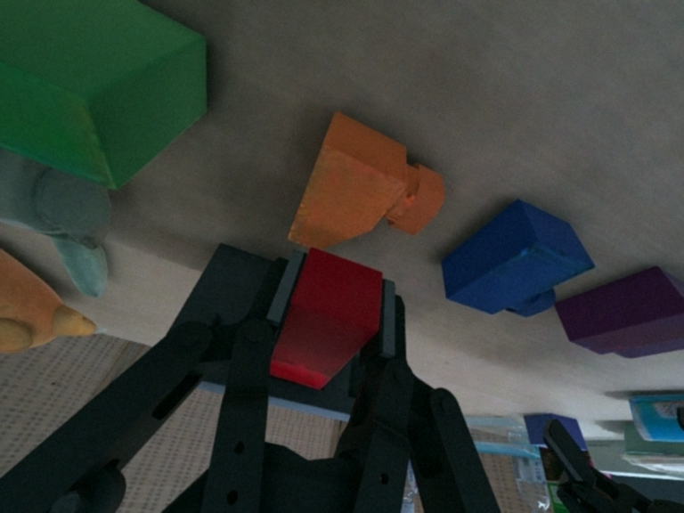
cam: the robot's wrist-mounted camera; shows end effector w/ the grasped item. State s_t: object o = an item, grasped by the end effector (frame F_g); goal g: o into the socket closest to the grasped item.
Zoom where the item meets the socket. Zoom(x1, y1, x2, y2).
zoom(220, 260, 400, 440)
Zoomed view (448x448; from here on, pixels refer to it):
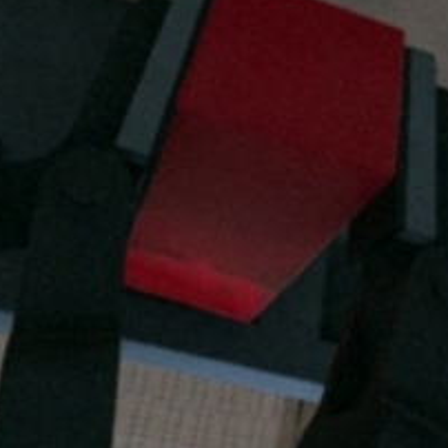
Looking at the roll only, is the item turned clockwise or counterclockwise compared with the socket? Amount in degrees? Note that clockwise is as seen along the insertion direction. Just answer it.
clockwise, 3.5 degrees
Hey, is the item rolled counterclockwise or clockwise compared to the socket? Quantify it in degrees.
clockwise, 3.5 degrees
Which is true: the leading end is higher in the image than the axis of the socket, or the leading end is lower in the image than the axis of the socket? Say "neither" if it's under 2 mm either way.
neither
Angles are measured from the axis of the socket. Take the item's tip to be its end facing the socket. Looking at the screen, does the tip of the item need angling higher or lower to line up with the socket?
Higher
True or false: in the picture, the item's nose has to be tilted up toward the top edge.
True
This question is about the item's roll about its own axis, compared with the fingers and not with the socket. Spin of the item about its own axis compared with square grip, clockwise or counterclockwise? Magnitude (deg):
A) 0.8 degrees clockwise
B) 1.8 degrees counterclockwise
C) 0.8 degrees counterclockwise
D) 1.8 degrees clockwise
D
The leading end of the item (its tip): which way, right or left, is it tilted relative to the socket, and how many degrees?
Right, 4.3°
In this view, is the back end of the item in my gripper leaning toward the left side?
Yes
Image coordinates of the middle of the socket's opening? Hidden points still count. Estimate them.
(205, 245)
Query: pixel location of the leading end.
(199, 245)
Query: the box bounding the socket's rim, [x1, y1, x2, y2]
[119, 170, 278, 324]
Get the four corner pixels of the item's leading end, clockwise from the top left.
(154, 174), (274, 212), (250, 324), (113, 284)
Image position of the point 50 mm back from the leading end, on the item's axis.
(244, 168)
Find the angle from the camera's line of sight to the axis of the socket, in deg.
19.7 degrees
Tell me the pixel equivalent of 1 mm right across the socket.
3.5
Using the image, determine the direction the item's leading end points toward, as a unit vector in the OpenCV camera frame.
[-0.31, 0.63, 0.71]
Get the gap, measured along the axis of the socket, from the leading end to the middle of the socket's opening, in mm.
2.5 mm
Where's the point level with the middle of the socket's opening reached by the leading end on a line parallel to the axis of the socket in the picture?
(197, 247)
